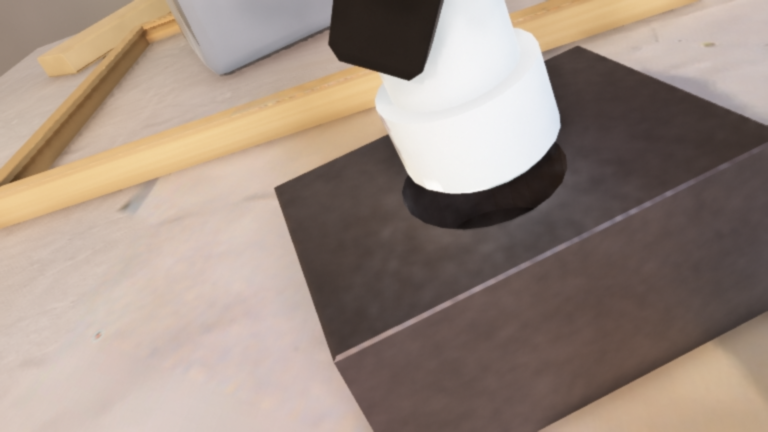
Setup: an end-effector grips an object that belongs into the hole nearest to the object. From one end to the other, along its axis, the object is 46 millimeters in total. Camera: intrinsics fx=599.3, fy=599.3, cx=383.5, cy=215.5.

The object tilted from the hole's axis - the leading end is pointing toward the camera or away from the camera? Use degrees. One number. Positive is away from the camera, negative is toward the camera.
+2
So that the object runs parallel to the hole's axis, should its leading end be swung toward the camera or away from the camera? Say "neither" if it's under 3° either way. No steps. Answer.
neither
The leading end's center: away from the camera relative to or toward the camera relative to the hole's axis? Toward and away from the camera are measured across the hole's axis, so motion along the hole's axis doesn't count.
Away
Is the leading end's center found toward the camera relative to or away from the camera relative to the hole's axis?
Away
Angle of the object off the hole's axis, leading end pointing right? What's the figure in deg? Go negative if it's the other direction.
+5
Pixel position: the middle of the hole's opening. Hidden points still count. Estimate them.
(480, 174)
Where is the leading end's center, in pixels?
(482, 146)
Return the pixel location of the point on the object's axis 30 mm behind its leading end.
(438, 32)
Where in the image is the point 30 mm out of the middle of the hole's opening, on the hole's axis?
(448, 58)
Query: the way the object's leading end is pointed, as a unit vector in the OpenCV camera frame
[0.40, 0.72, 0.57]
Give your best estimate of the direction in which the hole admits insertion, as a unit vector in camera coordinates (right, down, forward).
[0.32, 0.77, 0.56]
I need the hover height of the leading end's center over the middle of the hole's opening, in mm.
4.8 mm
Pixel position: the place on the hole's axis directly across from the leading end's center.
(476, 157)
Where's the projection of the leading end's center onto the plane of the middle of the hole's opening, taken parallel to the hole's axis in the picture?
(486, 162)
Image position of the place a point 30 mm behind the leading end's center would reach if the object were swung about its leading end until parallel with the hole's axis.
(449, 26)
